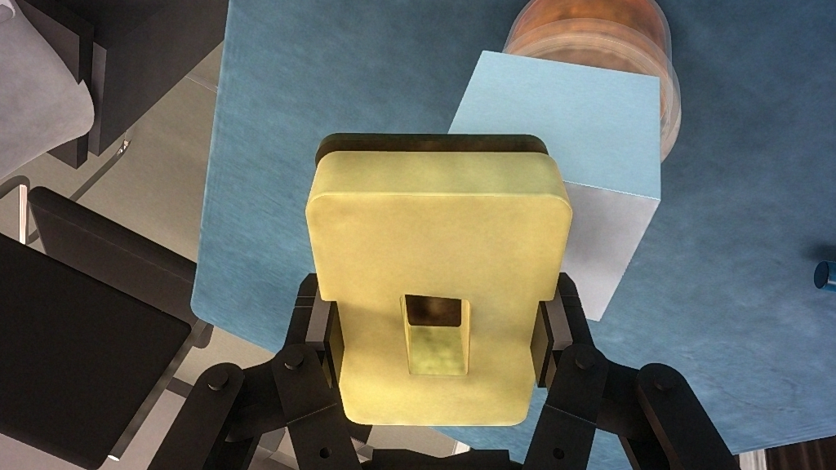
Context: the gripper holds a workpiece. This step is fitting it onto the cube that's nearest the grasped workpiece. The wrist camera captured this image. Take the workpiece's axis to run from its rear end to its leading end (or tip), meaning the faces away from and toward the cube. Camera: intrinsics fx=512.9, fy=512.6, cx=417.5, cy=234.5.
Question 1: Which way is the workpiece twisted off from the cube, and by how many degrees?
Counterclockwise, 2.0°
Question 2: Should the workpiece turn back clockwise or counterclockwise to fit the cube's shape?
clockwise
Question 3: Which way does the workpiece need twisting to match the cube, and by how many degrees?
Clockwise, 2.0°
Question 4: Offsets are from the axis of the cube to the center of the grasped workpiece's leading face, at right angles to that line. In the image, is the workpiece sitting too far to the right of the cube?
No
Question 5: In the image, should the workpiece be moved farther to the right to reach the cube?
Yes
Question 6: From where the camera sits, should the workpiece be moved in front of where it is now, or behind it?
in front
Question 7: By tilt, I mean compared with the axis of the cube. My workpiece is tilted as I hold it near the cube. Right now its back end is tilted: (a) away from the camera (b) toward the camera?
b
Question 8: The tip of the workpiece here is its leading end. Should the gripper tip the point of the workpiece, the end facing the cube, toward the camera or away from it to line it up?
Toward the camera
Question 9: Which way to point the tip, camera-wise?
Toward the camera.
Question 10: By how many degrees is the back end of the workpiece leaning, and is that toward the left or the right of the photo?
15.1°, toward the right.
